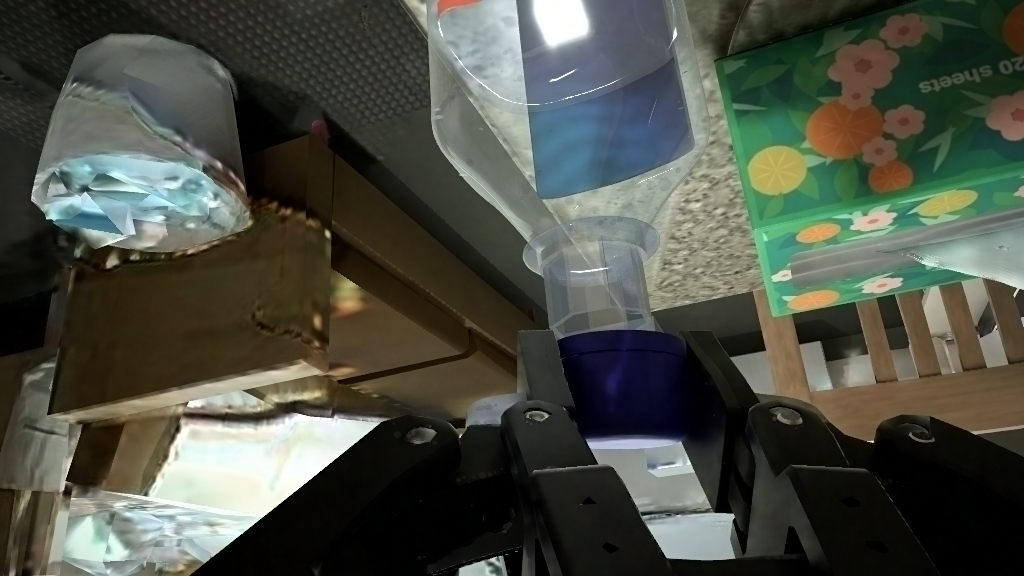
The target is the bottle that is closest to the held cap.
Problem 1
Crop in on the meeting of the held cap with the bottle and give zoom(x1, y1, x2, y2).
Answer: zoom(530, 240, 760, 470)
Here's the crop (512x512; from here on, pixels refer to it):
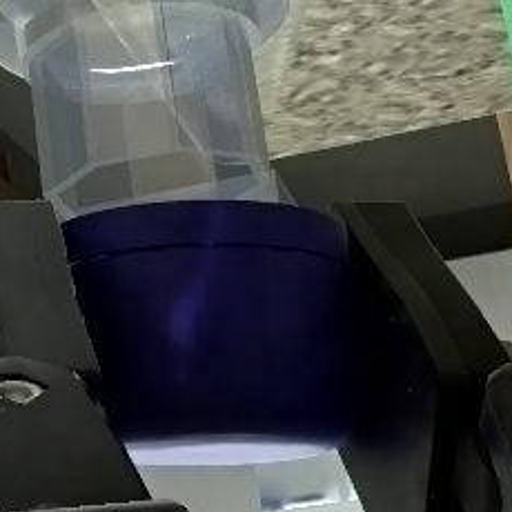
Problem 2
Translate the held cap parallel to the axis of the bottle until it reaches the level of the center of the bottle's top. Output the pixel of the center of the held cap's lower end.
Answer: [182, 161]
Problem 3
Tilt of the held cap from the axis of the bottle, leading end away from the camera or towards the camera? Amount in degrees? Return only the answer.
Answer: 5 deg towards
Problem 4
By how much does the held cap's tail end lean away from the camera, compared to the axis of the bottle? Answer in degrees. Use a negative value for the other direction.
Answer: +5
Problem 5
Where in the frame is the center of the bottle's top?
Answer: [158, 189]
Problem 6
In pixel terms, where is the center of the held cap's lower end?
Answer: [193, 237]
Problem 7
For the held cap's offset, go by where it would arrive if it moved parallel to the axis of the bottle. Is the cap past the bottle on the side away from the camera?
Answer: No
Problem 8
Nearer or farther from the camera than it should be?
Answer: nearer
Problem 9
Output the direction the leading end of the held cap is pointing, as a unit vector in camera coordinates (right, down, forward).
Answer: [0.00, -0.95, 0.31]
